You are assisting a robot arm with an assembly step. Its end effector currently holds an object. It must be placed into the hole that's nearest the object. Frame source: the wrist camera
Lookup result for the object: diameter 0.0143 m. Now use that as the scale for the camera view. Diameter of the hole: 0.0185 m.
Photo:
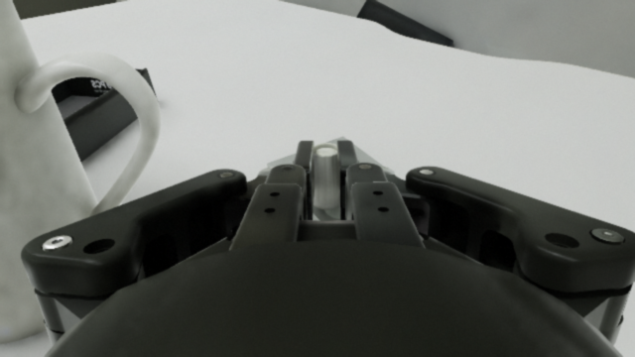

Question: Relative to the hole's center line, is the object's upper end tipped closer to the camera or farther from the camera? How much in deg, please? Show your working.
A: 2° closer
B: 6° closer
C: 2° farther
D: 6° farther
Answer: If it were straight, the object would be seen about 49° from end-on
It's seen about 55° from end-on
Its upper end leans 55 - 49 = 6° farther from the camera, so its lower end points closer to the camera
Answer: D
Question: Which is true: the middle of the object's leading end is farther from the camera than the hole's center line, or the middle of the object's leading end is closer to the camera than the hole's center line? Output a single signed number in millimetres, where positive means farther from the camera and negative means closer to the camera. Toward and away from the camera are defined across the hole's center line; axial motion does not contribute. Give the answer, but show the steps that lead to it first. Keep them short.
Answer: Lower end at (327, 201), hole at (342, 205)
Gap along the axis ≈ 0.7 mm
Pushed straight in, it lands at (327, 202)
Its miss has a component of 3.4 px farther from the camera
Scale that way ≈ 1.38 px/mm
Offset = 3.4 / 1.38 = 2.5 mm
Answer: +2.5
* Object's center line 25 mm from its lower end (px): (325, 155)
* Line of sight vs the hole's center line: 49°
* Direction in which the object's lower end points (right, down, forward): [0.04, 0.85, 0.52]
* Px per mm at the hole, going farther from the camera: 1.4
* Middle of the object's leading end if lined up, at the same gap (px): (342, 204)
